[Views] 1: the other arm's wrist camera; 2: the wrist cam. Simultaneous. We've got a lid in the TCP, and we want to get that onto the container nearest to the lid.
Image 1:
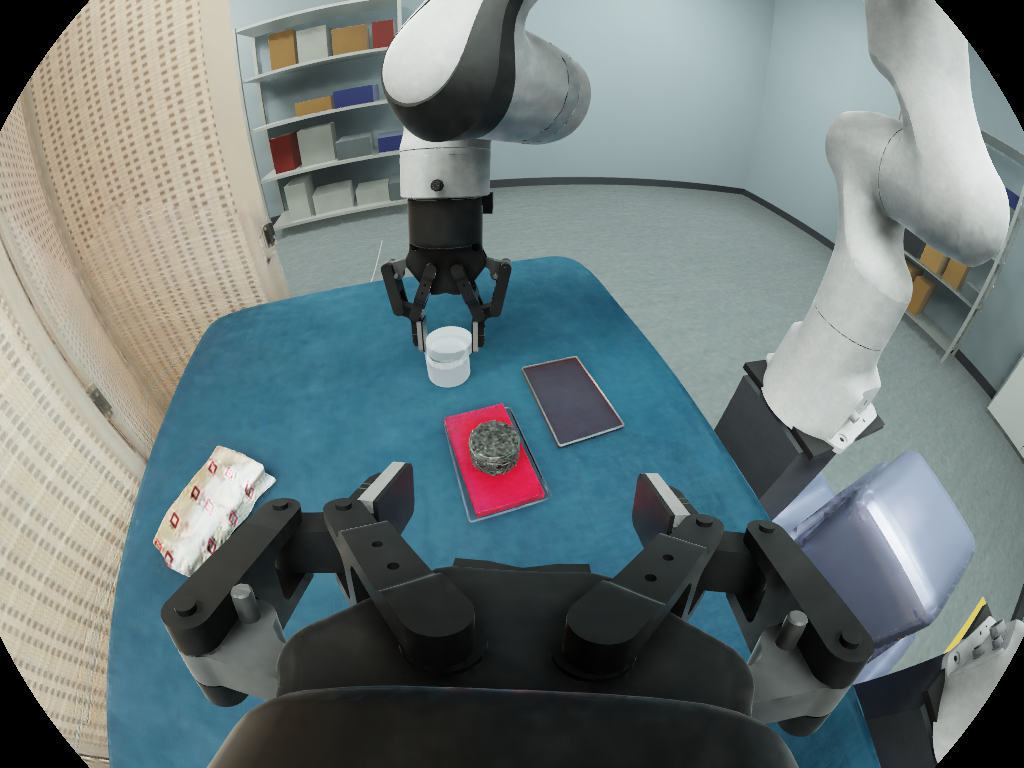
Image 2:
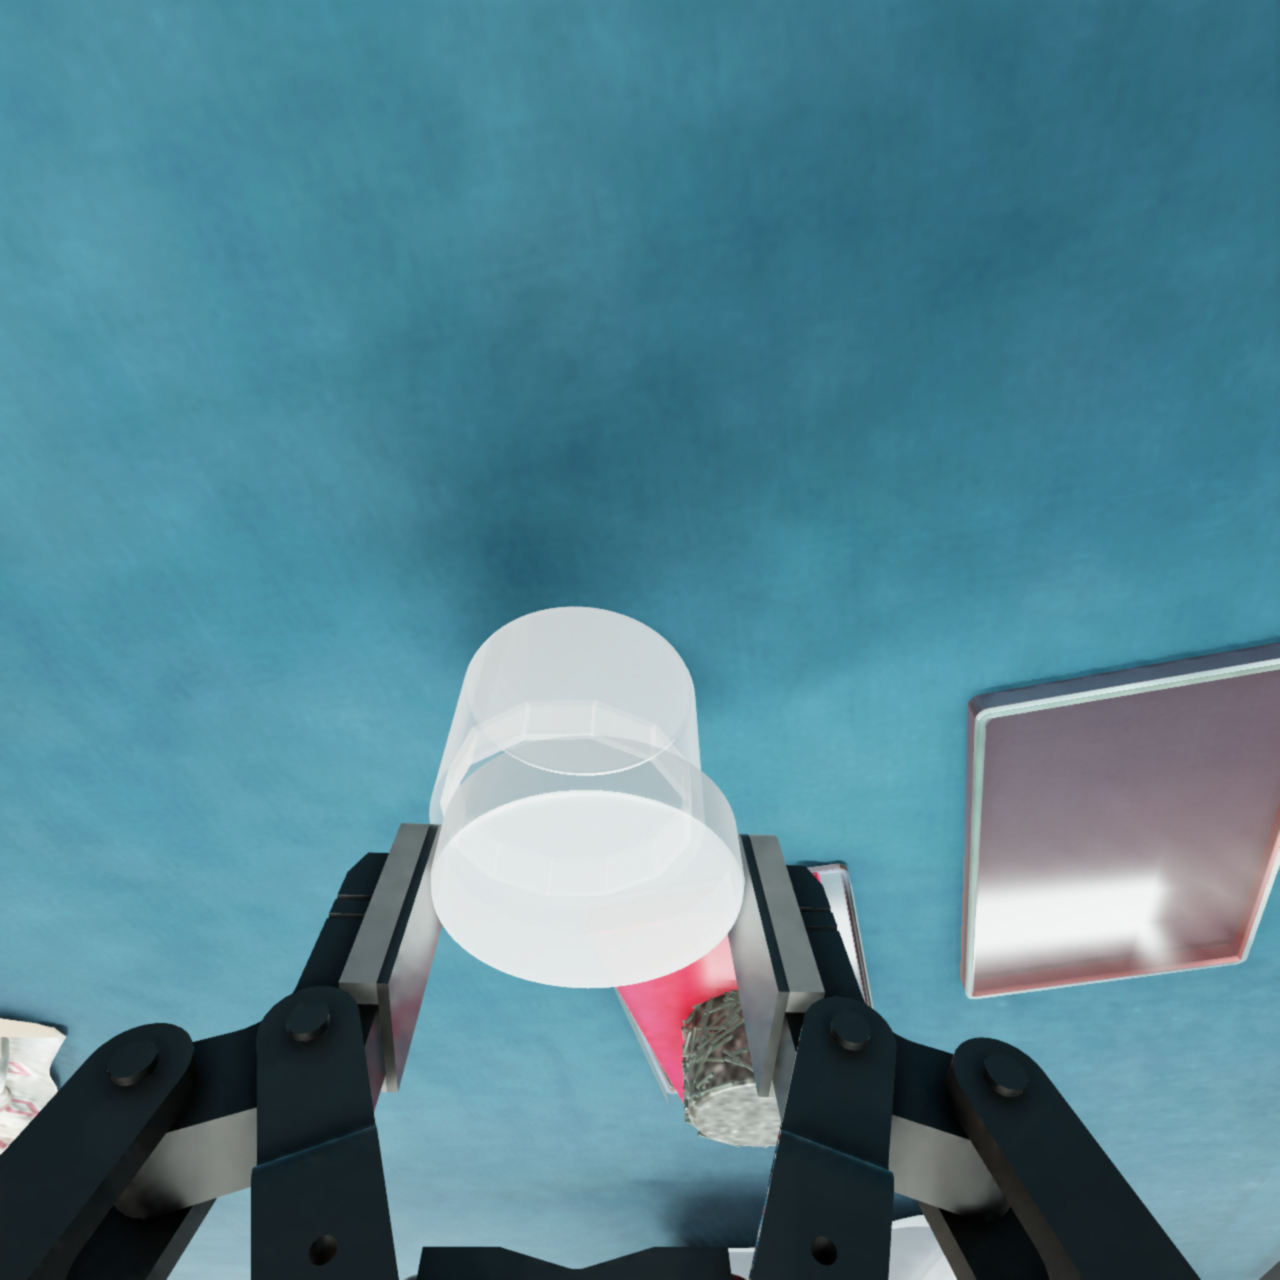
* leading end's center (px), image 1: (449, 347)
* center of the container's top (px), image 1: (446, 350)
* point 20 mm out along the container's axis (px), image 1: (444, 337)
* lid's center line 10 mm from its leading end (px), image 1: (449, 340)
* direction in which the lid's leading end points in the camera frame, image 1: [-0.03, 0.75, 0.66]
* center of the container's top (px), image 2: (568, 823)
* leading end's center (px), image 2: (590, 845)
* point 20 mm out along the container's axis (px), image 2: (560, 917)
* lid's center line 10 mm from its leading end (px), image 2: (588, 890)
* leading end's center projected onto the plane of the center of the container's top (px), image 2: (591, 824)
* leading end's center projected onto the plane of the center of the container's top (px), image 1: (450, 350)
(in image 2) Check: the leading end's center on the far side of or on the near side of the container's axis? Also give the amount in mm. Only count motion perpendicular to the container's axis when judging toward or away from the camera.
0 mm
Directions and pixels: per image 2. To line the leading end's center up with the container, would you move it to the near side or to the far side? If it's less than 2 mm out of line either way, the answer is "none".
none
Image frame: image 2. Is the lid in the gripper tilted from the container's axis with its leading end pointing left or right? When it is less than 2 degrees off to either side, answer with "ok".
ok
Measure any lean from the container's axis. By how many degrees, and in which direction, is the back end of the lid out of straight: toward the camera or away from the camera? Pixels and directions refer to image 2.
3°, toward the camera
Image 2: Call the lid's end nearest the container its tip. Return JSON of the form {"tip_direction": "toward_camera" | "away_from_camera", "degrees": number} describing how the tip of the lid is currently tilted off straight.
{"tip_direction": "away_from_camera", "degrees": 3}
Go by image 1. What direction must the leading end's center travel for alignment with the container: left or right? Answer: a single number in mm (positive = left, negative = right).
4
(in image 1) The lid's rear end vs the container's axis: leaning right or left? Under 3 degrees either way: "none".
none
